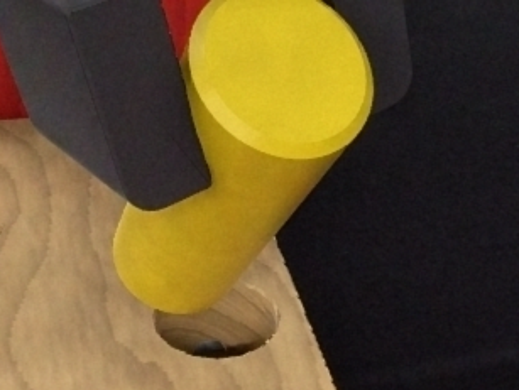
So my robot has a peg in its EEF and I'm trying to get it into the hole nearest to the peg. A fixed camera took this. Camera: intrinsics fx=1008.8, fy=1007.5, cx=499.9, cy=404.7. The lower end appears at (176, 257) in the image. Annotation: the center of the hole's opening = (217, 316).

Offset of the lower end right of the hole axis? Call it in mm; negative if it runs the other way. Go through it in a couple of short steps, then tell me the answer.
Lower end at (176, 257), hole at (217, 316)
Gap along the axis ≈ 10.2 mm
Pushed straight in, it lands at (180, 316)
Its miss has a component of 36.8 px left
Scale that way ≈ 7.59 px/mm
Offset = 36.8 / 7.59 = 4.8 mm
Answer: -4.8
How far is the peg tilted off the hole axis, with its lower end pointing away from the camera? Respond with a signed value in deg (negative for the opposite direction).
35
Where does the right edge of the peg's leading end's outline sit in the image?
(236, 260)
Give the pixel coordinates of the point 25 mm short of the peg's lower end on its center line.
(215, 188)
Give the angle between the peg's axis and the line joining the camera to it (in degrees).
20°
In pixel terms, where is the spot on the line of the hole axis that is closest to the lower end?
(214, 257)
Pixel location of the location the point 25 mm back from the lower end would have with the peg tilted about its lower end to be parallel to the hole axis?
(163, 80)
